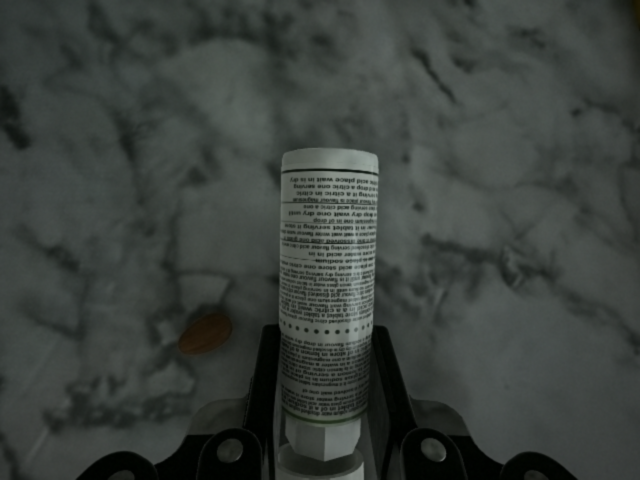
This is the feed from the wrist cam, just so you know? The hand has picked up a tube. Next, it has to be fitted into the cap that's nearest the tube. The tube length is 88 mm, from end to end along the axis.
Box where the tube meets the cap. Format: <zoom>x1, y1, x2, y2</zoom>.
<zoom>70, 130, 420, 480</zoom>
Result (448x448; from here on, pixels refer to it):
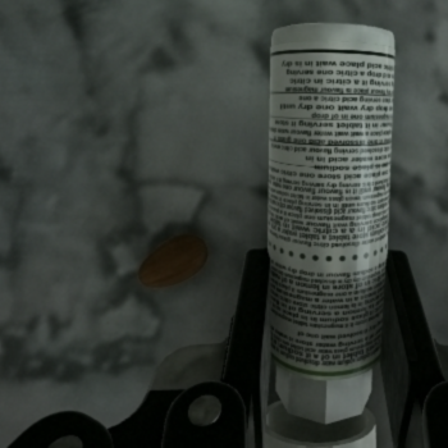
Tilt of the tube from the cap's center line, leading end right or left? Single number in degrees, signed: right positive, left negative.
-0.6
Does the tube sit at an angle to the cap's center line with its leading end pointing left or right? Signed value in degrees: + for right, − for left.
-0.6
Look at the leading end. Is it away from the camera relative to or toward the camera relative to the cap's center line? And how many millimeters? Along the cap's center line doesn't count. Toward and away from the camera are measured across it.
0 mm
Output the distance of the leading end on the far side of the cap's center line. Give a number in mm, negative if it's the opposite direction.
0
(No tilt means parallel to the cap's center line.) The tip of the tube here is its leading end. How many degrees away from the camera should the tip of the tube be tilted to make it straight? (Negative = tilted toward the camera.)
-14.2°
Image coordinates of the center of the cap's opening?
x=317, y=417
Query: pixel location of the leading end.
x=323, y=391
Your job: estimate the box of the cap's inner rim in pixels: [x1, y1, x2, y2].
[266, 397, 367, 442]
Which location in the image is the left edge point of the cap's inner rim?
x=265, y=416
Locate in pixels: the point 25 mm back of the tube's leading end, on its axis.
x=326, y=294
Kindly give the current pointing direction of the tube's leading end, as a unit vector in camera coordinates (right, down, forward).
[-0.02, 1.00, 0.09]
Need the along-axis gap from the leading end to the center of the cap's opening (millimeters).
6
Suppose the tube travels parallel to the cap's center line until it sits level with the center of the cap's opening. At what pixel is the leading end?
x=323, y=417
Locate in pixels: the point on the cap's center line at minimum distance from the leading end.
x=317, y=391
